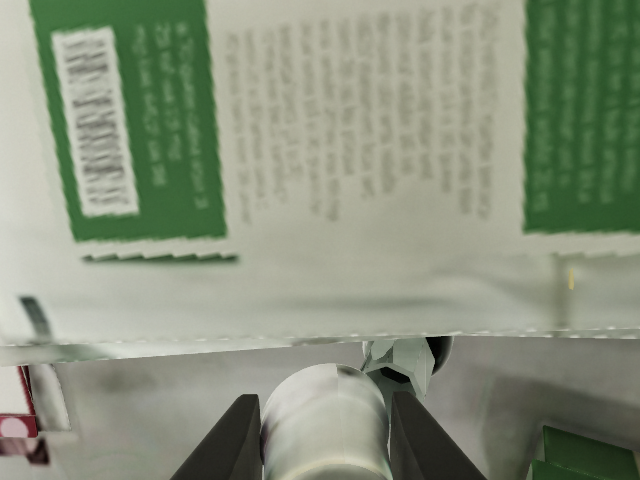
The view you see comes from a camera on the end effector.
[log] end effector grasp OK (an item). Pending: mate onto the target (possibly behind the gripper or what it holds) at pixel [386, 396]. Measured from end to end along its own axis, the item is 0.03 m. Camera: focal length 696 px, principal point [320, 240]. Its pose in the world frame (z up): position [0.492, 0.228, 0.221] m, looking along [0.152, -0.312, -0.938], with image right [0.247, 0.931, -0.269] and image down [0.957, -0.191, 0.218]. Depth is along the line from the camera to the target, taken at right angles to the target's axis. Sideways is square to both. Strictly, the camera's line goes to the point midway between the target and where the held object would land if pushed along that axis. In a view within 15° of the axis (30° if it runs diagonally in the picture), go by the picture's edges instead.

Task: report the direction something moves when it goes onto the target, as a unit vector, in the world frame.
[0.00, 0.00, -1.00]

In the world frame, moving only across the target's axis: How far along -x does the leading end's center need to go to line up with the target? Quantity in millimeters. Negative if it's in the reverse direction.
-14.9

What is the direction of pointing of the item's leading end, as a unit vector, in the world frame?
[-0.07, -0.29, -0.95]

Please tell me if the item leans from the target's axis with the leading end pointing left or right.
Left

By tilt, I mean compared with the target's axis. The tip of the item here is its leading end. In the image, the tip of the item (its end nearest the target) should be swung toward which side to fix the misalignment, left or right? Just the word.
right

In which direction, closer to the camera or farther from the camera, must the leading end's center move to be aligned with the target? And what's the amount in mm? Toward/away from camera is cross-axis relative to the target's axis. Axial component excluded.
Farther, 11.6 mm

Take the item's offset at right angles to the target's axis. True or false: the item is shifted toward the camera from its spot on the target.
True

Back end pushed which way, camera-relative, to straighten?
Away from the camera.

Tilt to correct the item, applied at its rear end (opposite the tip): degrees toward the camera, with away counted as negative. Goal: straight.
-7°

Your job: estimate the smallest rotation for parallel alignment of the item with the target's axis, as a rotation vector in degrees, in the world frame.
[17, -4, 0]

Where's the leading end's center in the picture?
[322, 417]

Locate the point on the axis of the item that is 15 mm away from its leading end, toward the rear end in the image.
[326, 464]

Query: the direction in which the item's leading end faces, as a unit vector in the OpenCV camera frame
[-0.03, -0.22, 0.97]

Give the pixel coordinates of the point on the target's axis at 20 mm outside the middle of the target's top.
[368, 438]

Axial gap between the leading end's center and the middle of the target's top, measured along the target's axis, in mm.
40.8 mm

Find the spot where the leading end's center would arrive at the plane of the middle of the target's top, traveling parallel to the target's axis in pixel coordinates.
[369, 336]
